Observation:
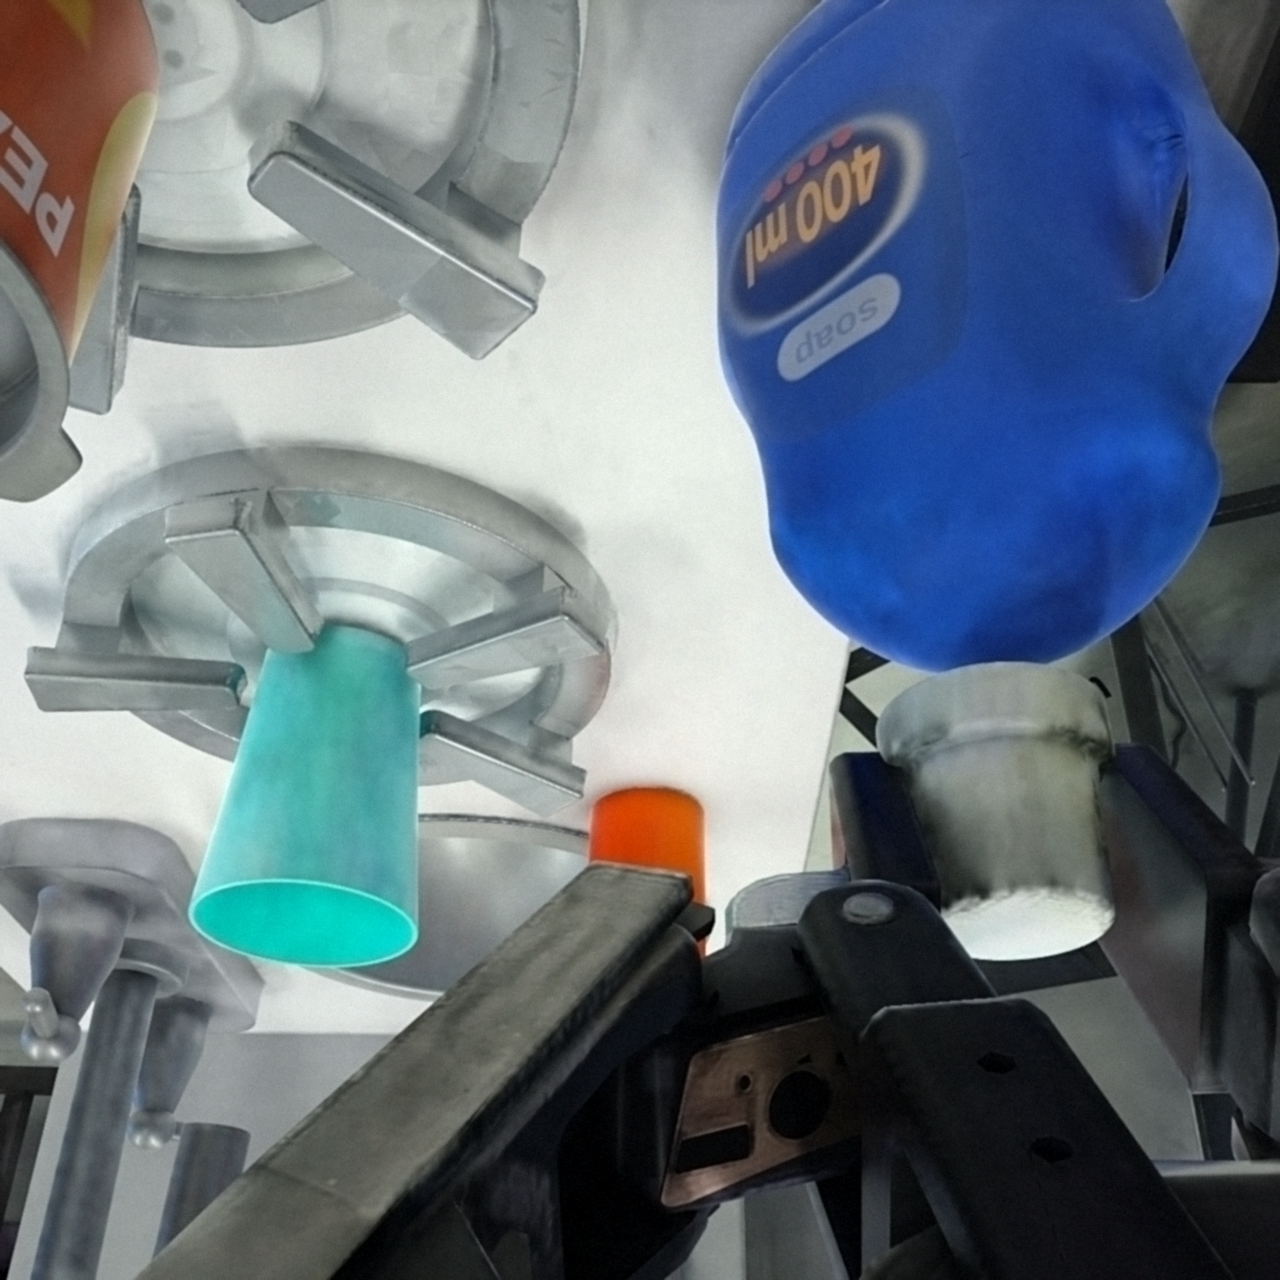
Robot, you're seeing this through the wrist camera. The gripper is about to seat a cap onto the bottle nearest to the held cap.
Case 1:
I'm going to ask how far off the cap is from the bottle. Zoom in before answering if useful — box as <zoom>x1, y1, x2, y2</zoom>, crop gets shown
<zoom>710, 490, 1240, 1020</zoom>
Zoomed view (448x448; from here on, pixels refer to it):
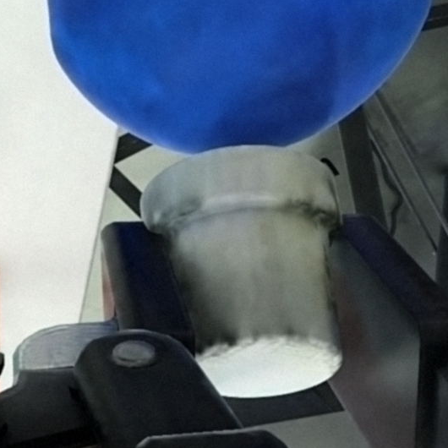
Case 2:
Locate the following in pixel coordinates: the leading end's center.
[236, 194]
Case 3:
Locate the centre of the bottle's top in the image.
[265, 127]
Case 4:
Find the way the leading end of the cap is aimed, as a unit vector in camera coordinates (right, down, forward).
[0.01, -0.84, 0.55]
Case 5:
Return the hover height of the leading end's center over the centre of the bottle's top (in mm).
9.8
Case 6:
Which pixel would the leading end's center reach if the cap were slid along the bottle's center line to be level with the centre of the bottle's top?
[227, 133]
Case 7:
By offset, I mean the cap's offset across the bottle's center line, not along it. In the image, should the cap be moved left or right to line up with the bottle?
Right
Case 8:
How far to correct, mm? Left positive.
-5.1 mm
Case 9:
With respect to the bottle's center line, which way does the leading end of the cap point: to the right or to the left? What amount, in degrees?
0.3° left
